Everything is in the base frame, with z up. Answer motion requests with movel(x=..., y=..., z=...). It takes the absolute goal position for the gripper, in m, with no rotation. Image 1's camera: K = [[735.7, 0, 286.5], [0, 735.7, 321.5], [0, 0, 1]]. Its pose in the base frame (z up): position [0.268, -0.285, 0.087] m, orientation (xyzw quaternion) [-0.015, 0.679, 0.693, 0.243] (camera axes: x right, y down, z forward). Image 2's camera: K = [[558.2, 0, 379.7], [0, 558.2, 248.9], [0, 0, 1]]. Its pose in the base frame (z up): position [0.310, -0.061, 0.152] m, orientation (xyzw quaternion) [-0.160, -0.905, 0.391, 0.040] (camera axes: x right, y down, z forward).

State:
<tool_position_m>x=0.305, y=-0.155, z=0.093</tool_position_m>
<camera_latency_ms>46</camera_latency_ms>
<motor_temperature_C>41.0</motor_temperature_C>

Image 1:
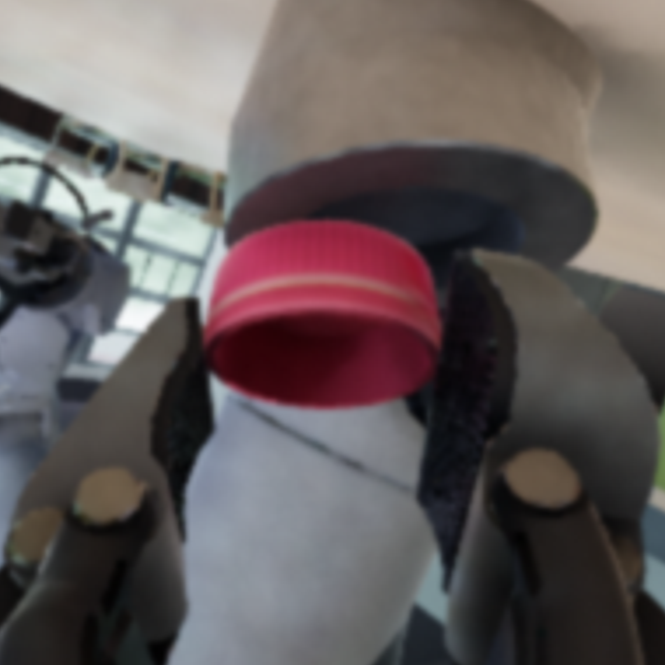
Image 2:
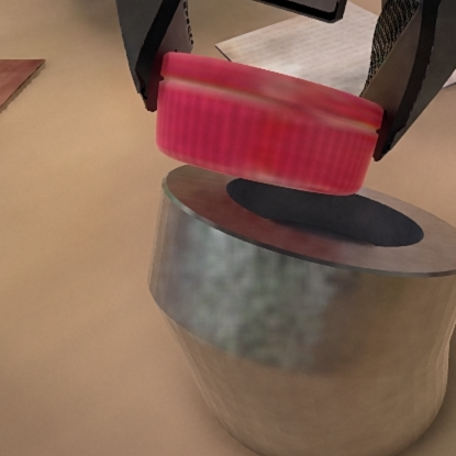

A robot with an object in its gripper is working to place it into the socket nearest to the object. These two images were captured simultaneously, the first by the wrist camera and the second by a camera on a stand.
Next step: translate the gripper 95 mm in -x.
movel(x=0.210, y=-0.155, z=0.093)
